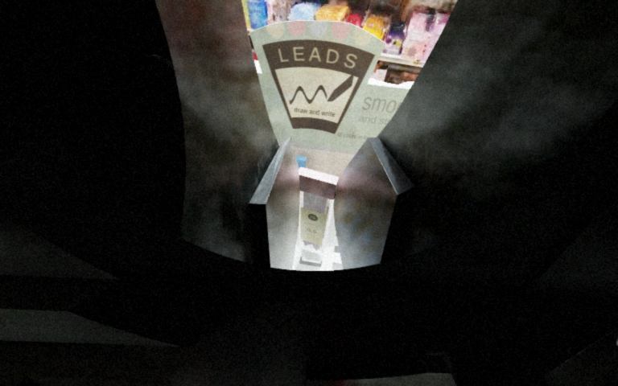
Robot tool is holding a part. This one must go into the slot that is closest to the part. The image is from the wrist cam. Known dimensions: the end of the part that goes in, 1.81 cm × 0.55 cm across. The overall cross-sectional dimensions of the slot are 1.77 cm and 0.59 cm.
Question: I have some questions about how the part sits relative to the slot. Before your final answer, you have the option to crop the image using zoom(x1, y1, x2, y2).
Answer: zoom(250, 200, 350, 300)
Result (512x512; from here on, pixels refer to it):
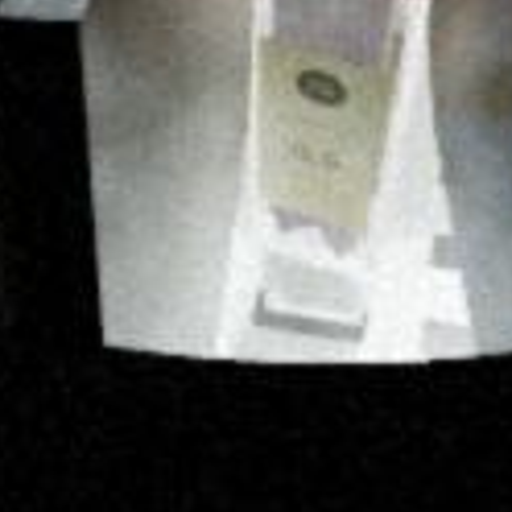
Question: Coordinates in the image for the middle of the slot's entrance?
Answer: (310, 316)
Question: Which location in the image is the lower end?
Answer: (312, 247)
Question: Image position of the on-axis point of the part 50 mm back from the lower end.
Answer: (332, 33)
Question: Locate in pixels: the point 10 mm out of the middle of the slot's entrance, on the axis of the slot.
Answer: (311, 294)
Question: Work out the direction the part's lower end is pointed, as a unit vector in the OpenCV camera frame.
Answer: [-0.03, 0.63, 0.78]
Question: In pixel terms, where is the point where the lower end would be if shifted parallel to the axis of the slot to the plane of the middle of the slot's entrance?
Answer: (308, 315)
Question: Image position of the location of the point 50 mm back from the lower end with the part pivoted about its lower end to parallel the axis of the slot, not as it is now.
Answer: (326, 56)
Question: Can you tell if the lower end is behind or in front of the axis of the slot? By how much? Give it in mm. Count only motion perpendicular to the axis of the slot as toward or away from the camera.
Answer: behind, 0.2 mm
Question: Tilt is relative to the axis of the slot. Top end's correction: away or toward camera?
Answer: toward
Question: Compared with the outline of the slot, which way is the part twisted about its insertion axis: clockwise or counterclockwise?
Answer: It's twisted clockwise.
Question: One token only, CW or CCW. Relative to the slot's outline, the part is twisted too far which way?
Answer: CW
